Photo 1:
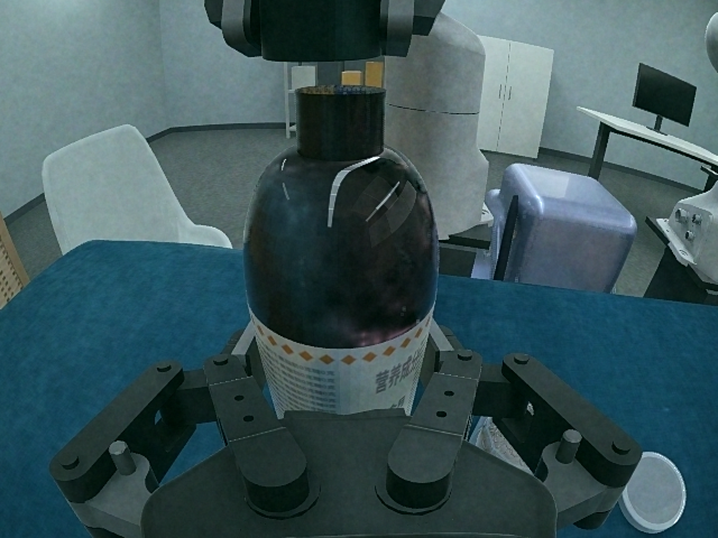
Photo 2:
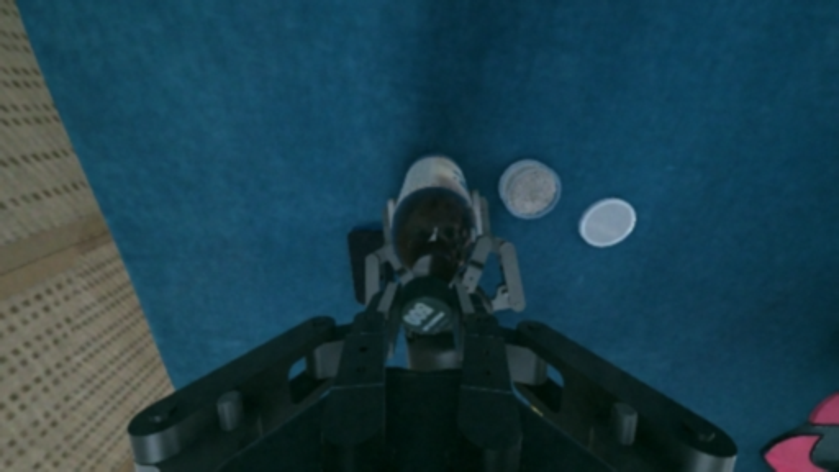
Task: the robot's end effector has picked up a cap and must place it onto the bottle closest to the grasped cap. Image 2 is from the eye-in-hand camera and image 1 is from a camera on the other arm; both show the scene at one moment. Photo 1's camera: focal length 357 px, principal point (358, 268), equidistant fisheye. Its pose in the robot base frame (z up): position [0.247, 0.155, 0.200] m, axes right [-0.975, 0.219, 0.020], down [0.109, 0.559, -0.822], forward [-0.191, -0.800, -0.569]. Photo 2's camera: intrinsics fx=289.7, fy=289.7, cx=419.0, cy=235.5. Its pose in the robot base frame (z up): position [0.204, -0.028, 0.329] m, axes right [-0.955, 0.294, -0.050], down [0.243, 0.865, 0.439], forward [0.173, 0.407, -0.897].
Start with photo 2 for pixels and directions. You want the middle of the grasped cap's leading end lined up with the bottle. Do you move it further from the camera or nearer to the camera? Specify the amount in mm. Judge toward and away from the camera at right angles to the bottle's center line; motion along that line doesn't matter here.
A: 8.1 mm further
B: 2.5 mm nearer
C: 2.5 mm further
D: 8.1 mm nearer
D
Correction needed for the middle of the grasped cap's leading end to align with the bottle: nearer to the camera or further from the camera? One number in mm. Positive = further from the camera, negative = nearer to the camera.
-8.1
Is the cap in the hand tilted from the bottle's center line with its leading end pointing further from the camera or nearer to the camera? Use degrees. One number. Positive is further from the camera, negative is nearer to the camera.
-7
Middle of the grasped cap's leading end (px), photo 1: (321, 53)
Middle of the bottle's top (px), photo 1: (340, 88)
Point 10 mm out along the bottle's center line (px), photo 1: (340, 51)
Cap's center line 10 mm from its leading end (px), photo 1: (321, 13)
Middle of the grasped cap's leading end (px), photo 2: (426, 294)
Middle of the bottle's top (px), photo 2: (433, 273)
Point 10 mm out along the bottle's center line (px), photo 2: (433, 283)
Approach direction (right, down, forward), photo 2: [0.05, -0.44, 0.90]
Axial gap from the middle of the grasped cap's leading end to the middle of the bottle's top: 9.6 mm
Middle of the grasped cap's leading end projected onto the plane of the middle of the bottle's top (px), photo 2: (427, 284)
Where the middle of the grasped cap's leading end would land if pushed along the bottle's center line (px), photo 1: (322, 91)
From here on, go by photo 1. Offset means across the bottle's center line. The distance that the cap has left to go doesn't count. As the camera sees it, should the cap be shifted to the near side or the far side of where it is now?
the far side
